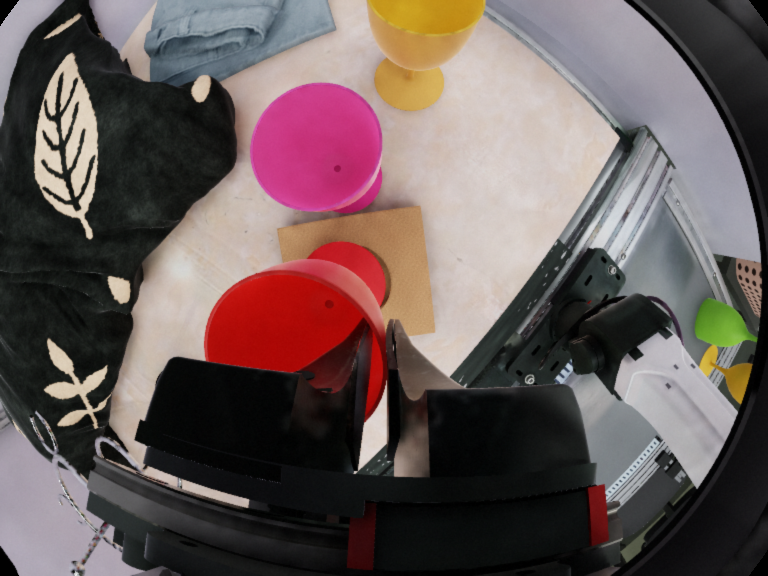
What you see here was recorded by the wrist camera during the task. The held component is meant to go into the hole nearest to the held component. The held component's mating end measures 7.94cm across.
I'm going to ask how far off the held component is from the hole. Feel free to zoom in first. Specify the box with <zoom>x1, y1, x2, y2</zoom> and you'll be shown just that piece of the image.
<zoom>250, 140, 490, 380</zoom>
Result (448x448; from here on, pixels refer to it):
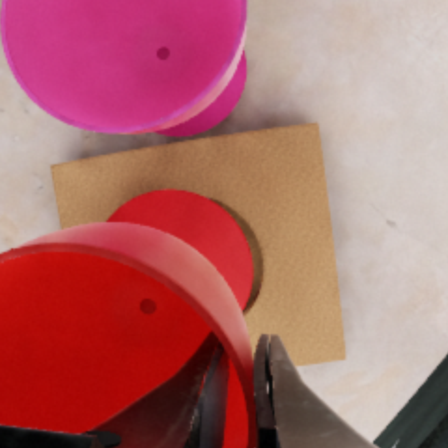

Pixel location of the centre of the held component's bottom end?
(171, 271)

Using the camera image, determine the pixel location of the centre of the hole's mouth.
(189, 268)

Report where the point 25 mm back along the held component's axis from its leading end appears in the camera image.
(163, 282)

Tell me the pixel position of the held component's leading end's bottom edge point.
(173, 348)

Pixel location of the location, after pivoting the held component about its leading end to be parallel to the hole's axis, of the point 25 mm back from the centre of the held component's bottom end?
(163, 282)

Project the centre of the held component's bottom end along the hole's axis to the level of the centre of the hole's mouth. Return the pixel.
(180, 255)

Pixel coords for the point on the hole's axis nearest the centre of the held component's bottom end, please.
(181, 285)

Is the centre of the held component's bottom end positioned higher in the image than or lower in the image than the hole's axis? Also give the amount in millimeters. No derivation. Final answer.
7.3 mm higher

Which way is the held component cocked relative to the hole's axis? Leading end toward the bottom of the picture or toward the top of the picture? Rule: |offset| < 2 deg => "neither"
neither
